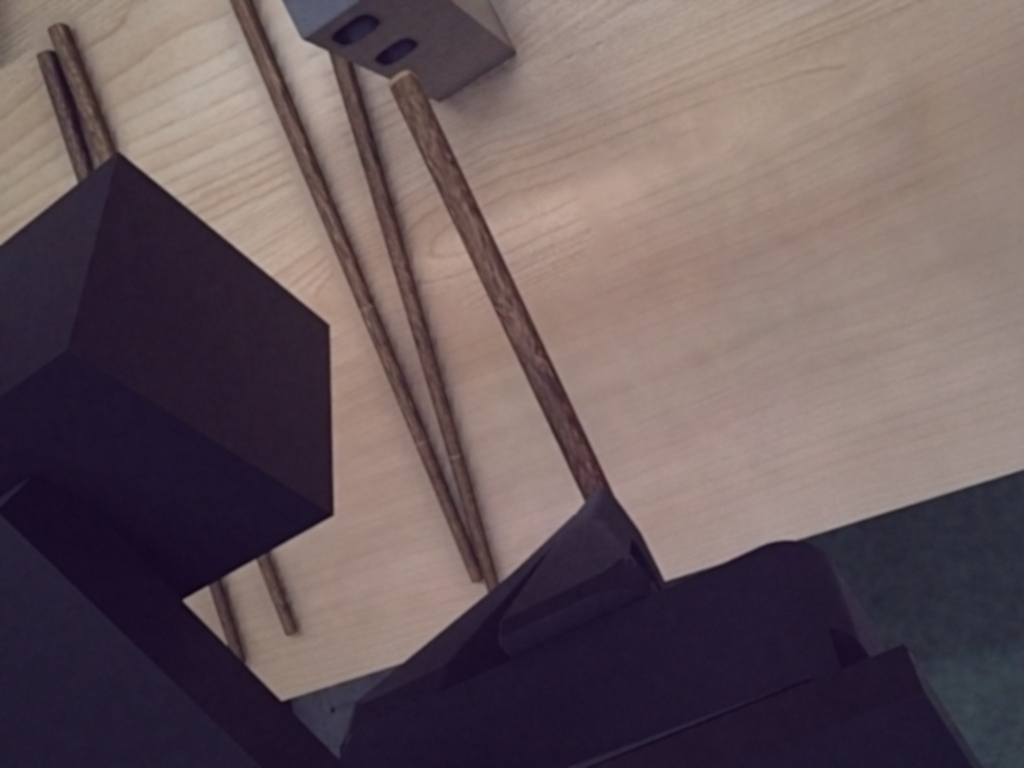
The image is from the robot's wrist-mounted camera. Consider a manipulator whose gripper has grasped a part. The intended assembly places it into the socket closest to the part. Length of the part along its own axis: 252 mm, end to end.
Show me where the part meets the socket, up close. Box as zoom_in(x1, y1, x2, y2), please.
zoom_in(260, 0, 520, 260)
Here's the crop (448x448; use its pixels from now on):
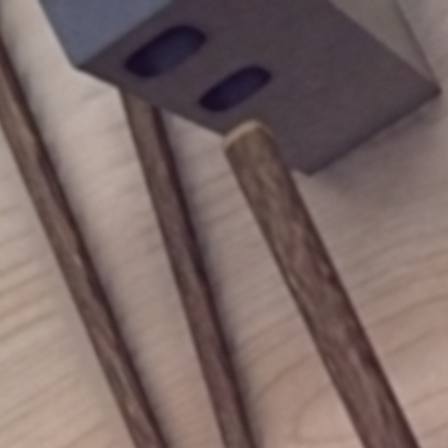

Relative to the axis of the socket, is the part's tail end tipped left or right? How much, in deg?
2° left

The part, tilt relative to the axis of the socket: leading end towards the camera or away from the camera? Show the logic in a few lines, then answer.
If it were straight, the part would be seen about 71° from end-on
It's seen about 52° from end-on
Its tail end leans 71 - 52 = 19° towards the camera, so its leading end points away from the camera
=> Away
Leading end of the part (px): (245, 138)
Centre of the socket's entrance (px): (165, 51)
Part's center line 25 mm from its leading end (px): (307, 269)
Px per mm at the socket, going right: 6.7
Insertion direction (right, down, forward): [-0.45, -0.89, 0.01]
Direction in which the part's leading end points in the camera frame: [-0.39, -0.86, 0.32]
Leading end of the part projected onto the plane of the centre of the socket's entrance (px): (194, 37)
